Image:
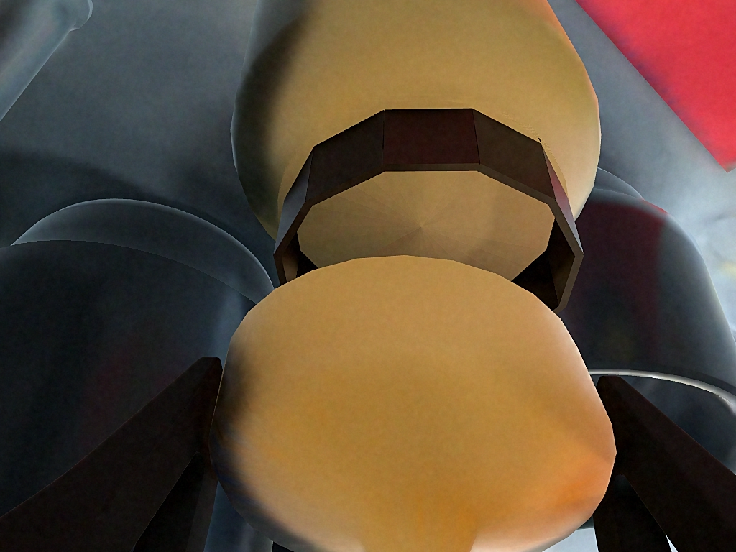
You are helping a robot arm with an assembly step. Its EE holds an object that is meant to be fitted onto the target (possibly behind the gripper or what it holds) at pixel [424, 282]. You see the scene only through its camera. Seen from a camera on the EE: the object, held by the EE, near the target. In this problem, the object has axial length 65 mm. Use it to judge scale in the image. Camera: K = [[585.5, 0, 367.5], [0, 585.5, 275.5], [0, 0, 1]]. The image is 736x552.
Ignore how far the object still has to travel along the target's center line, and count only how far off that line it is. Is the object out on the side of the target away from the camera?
Yes
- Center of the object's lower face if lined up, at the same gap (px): (427, 368)
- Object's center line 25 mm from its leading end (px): (404, 535)
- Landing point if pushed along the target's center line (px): (401, 312)

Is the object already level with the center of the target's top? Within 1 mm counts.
No
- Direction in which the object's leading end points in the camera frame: [0.03, -0.63, 0.77]
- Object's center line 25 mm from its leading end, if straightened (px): (401, 547)

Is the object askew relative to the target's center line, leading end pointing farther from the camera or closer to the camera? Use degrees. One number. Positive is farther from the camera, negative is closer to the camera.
9
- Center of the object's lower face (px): (401, 395)
